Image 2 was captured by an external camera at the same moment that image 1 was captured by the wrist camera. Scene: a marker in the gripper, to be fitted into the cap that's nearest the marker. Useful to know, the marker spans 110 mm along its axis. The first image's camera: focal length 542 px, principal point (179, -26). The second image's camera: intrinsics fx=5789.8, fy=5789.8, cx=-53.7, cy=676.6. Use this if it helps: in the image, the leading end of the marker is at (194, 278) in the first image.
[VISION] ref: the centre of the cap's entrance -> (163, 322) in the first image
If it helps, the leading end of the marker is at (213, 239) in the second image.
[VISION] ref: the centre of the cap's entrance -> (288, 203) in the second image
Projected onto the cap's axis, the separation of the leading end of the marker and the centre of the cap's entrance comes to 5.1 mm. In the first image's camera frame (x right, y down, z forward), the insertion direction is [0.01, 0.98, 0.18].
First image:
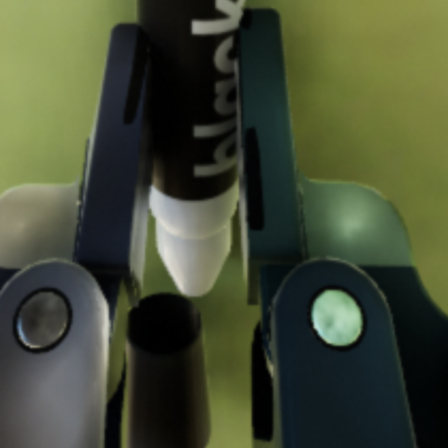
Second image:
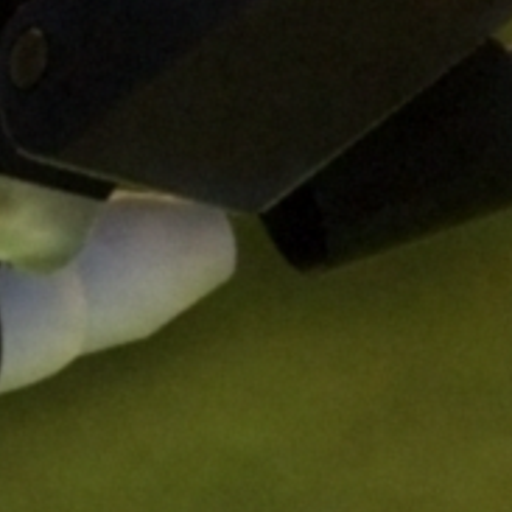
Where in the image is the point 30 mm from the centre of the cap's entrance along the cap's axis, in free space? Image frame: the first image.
(161, 182)
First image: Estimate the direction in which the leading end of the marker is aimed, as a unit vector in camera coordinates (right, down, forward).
[0.02, 0.93, 0.36]
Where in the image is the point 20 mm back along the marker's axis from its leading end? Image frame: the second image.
(33, 288)
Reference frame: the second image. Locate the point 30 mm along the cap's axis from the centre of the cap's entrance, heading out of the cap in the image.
(14, 326)
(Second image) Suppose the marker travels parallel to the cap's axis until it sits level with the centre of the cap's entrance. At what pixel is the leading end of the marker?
(259, 219)
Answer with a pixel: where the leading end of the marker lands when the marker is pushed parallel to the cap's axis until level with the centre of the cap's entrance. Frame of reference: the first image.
(194, 300)
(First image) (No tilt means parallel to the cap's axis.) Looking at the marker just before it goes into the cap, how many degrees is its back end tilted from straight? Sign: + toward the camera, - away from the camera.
+11°
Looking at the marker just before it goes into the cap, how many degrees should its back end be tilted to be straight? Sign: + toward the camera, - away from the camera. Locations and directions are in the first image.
-11°
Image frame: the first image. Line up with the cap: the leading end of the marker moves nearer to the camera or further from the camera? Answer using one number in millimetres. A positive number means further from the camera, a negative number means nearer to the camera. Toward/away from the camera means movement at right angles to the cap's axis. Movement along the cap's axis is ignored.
-5.4
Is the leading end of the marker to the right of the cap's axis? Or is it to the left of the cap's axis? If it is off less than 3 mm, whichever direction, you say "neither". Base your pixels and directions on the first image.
Right
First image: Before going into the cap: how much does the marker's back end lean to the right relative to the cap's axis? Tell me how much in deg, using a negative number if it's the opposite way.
-1
